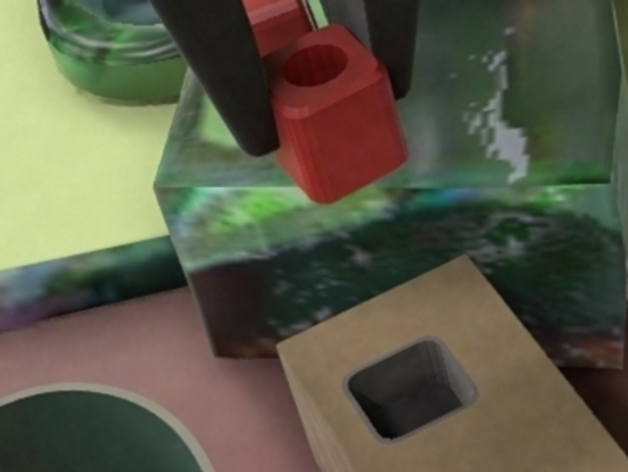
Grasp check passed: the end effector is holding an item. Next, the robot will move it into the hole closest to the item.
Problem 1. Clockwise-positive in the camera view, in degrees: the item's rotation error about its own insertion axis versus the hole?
-3.5°
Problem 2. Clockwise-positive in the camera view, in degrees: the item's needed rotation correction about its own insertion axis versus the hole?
3.5°
